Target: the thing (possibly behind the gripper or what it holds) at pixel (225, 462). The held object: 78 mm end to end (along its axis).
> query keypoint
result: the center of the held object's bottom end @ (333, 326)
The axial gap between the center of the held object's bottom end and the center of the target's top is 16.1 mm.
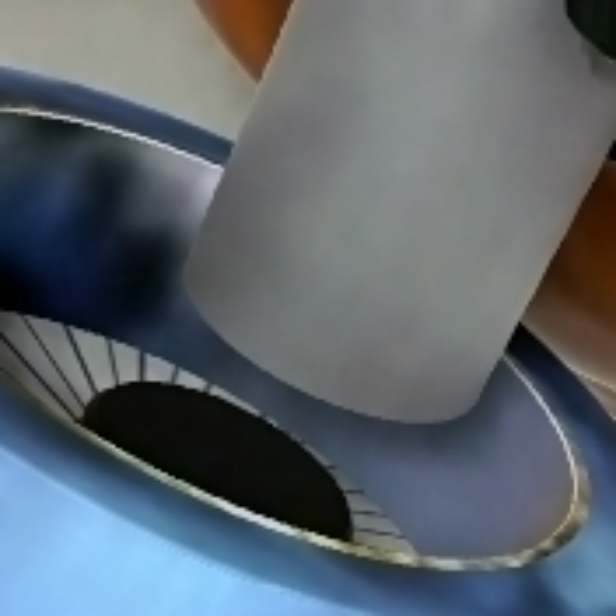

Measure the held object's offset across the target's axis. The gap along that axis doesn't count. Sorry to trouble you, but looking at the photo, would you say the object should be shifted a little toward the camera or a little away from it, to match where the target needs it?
toward
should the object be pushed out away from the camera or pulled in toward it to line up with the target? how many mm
pulled in toward the camera, 5.0 mm
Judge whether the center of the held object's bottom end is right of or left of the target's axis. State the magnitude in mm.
Right, 3.1 mm
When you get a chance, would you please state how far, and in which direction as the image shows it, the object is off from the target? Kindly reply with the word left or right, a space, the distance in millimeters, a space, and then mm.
right 3.1 mm
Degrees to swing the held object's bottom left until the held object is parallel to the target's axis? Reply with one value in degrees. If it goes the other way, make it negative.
2.8
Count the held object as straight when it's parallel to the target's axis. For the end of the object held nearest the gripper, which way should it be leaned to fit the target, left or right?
right
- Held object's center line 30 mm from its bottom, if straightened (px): (482, 48)
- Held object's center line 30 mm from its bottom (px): (465, 45)
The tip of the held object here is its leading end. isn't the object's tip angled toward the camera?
no
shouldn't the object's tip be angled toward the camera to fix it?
yes
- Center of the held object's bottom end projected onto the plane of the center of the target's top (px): (263, 458)
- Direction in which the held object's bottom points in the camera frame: [-0.37, 0.74, 0.56]
